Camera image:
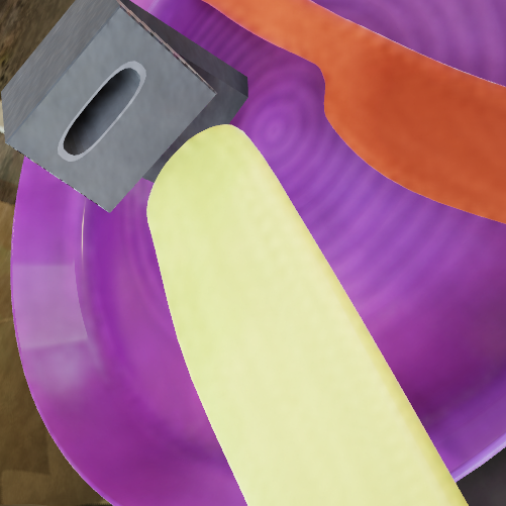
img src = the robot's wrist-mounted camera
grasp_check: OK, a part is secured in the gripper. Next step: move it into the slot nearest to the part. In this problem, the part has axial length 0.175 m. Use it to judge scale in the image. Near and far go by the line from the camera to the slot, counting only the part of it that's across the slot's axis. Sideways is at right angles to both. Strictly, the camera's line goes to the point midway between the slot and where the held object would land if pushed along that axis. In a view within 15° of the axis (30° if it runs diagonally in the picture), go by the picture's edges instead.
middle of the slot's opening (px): [101, 112]
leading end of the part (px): [181, 154]
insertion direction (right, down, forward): [-0.28, -0.48, 0.83]
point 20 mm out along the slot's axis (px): [120, 153]
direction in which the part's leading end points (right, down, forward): [-0.23, -0.52, 0.83]
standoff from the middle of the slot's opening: 31.5 mm
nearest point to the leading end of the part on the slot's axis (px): [134, 182]
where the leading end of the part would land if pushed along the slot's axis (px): [138, 90]
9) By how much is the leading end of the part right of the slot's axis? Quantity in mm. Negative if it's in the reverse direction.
8.3
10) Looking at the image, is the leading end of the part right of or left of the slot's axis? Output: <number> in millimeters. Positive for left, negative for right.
-8.3
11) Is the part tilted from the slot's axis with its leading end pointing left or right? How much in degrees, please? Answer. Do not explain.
right, 3°
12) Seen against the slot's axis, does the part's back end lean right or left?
left
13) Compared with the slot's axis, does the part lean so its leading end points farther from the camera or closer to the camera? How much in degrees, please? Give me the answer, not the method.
closer, 1°
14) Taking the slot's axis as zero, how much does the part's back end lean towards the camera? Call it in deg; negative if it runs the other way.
-1
